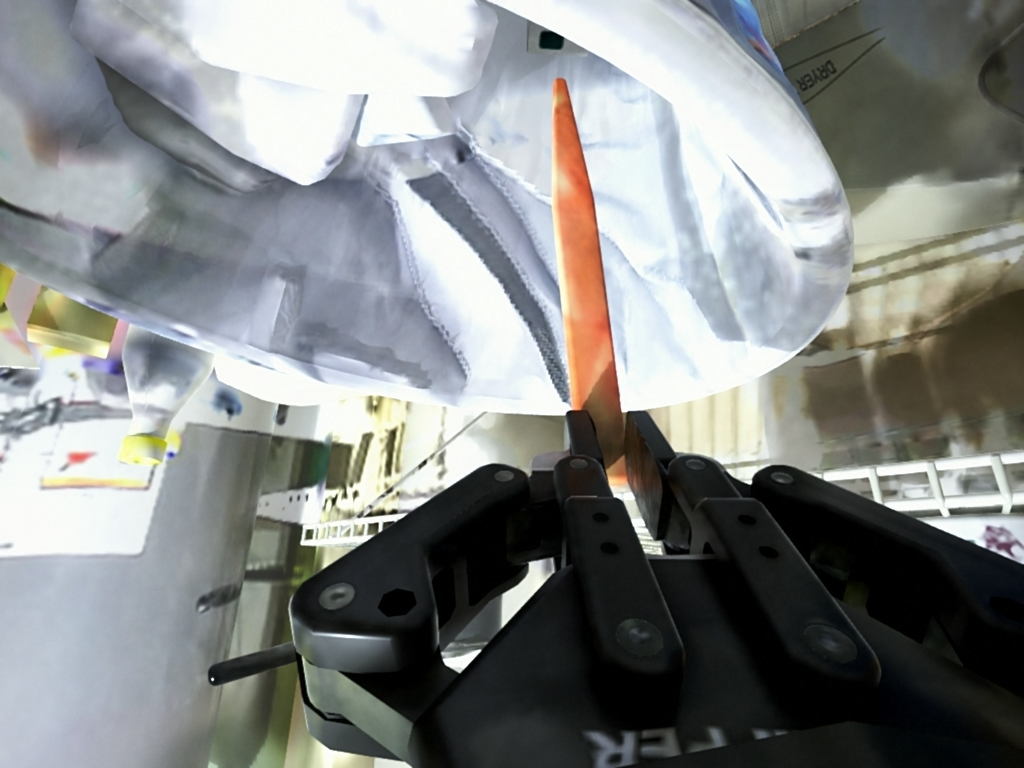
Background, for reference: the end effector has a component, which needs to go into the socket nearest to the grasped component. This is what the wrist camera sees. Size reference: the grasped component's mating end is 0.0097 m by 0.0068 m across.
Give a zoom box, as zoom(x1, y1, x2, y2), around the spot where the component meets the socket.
zoom(490, 0, 640, 150)
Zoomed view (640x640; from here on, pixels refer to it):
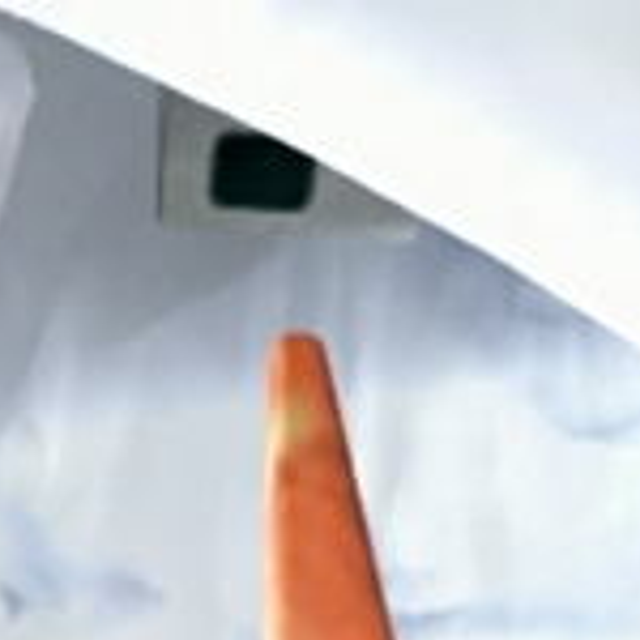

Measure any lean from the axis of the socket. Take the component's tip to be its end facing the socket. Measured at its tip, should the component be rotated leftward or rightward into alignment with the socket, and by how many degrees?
Rightward, 3°

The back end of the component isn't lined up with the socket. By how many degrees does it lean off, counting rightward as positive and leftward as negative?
+3°

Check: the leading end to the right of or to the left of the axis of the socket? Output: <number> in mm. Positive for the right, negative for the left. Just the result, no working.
3.5

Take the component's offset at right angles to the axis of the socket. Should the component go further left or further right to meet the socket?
left

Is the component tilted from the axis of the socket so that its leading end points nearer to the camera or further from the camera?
further
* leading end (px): [295, 355]
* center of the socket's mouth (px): [262, 172]
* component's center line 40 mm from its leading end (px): [321, 582]
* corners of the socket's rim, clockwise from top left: [219, 133], [315, 139], [305, 210], [211, 204]
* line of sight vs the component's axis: 33°
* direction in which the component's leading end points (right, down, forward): [-0.03, -0.89, 0.45]
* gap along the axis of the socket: 31.9 mm
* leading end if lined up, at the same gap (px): [266, 358]
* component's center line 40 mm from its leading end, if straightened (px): [301, 612]
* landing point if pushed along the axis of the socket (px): [291, 168]
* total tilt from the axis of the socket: 6°
